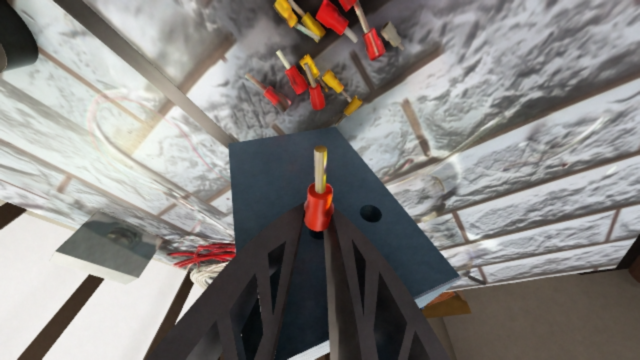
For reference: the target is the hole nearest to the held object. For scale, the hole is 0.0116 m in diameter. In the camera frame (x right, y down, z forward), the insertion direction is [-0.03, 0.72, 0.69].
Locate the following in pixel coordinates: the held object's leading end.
(318, 219)

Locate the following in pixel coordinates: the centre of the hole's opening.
(319, 228)

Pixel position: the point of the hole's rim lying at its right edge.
(331, 229)

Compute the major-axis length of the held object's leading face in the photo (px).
28 px

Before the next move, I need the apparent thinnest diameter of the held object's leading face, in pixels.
23 px

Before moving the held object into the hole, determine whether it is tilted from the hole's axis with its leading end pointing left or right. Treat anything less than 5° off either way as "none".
none

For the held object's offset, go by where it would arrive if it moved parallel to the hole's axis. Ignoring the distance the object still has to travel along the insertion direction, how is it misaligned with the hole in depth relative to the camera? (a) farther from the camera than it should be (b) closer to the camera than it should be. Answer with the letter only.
b

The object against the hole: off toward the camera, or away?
toward the camera
